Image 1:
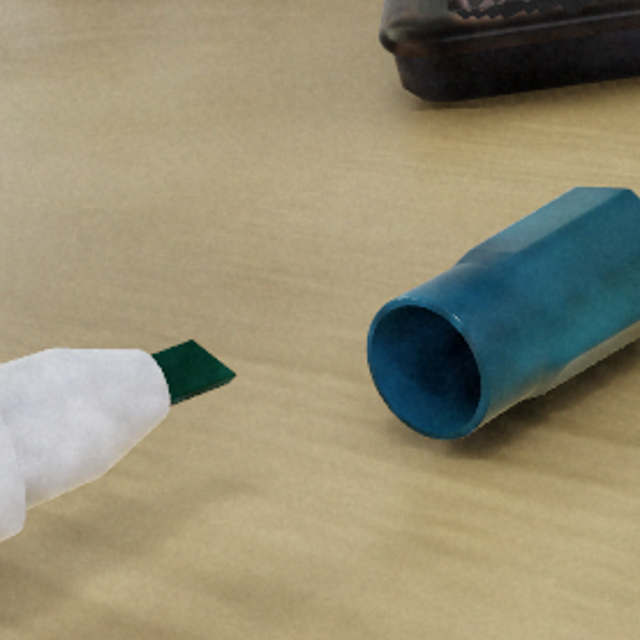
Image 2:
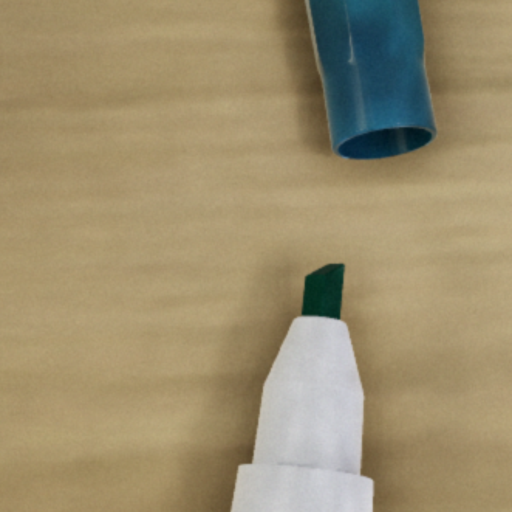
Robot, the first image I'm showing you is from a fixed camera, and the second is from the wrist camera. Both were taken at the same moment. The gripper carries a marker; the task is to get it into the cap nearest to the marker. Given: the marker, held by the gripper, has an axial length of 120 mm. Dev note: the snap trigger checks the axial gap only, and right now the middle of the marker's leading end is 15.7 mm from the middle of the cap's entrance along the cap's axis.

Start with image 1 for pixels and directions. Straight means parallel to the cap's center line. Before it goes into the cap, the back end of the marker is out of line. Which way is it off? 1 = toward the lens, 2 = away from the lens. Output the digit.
2

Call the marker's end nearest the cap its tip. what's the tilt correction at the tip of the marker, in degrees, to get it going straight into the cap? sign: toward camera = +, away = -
-12.0°

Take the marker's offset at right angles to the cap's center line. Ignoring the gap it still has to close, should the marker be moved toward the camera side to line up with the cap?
Yes

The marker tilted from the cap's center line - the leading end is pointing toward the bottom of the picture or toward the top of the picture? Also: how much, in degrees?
Down, 6.4 deg

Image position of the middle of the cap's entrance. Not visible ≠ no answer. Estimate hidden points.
(424, 370)

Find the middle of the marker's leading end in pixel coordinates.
(226, 366)

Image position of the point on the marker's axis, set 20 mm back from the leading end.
(32, 440)

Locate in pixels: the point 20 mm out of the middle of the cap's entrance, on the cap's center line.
(284, 452)

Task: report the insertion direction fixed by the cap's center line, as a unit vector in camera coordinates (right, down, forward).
[0.66, -0.38, 0.65]

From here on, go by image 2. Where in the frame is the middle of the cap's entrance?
(385, 143)

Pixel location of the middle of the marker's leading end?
(330, 260)

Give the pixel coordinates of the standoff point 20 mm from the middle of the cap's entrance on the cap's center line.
(410, 293)

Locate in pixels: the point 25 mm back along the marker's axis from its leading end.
(309, 479)

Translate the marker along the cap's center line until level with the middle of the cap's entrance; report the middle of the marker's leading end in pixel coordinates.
(313, 140)

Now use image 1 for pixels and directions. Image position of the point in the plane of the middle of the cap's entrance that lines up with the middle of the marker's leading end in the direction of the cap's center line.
(336, 308)
